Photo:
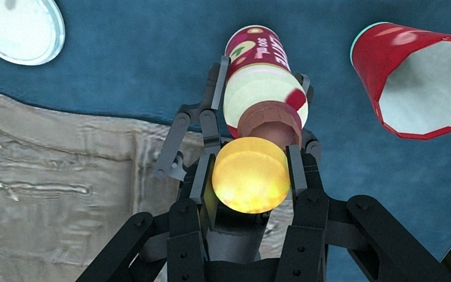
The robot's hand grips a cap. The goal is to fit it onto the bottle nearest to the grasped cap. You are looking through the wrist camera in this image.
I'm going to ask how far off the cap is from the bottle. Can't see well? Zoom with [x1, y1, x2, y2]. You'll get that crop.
[180, 40, 380, 240]
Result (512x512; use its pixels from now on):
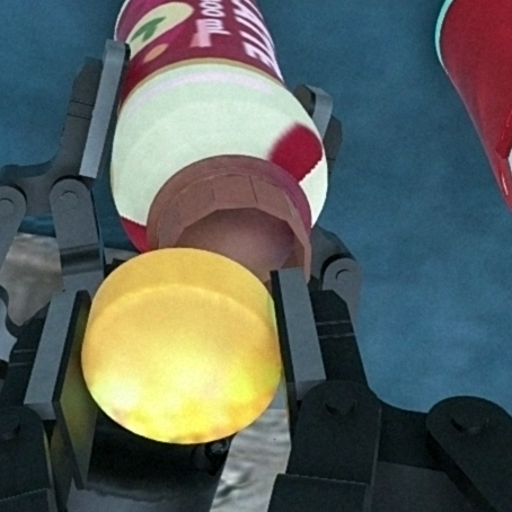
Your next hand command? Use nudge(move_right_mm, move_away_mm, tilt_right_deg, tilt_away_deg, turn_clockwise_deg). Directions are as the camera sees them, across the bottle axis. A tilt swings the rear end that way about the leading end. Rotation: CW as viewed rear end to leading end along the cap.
nudge(12.3, -2.4, 4, 2, 0)
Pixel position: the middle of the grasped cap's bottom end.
(184, 322)
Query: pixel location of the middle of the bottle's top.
(236, 268)
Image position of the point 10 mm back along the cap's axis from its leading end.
(183, 351)
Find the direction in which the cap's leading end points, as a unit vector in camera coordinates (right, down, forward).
[0.09, -0.52, 0.85]
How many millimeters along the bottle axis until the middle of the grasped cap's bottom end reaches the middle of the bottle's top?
13.6 mm
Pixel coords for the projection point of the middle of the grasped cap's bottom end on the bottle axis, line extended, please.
(242, 305)
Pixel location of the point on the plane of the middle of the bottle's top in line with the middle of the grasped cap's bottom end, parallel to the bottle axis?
(181, 285)
